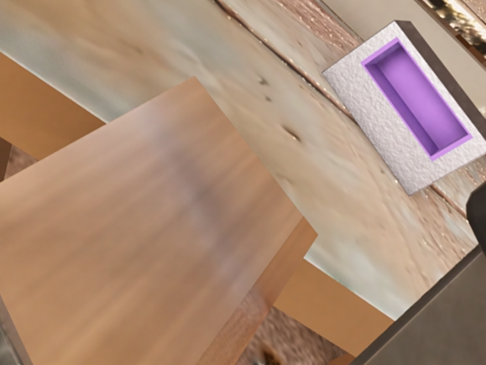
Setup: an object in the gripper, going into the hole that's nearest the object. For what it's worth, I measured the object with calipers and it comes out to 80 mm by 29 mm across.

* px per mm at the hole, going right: 1.5
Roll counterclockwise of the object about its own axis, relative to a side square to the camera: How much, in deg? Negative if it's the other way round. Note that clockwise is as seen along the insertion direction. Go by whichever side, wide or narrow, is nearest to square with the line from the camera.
-6
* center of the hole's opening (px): (414, 98)
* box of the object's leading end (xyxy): [149, 75, 318, 265]
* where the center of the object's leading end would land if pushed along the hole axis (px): (380, 109)
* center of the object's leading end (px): (230, 171)
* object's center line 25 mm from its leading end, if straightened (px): (202, 182)
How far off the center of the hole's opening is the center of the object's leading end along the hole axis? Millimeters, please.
Unclear when looking along the axis: roughly 234 to 288 mm. A side view would settle it.
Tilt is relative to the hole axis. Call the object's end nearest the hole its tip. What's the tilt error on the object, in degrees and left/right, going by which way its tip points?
2° left
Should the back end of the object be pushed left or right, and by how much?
Left, 2°
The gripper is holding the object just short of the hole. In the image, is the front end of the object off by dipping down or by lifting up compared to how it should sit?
up
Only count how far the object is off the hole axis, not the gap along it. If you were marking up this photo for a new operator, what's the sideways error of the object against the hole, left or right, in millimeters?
Left, 23.7 mm
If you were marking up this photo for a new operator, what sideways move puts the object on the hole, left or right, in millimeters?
Right, 23.7 mm
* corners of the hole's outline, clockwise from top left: (363, 65), (398, 41), (468, 134), (430, 156)
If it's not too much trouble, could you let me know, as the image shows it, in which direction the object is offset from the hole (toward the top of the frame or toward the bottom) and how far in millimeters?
Toward the bottom of the frame, 9.7 mm
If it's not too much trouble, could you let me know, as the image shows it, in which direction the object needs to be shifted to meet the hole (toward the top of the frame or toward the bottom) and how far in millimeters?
Toward the top of the frame, 9.7 mm
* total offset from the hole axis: 25.6 mm
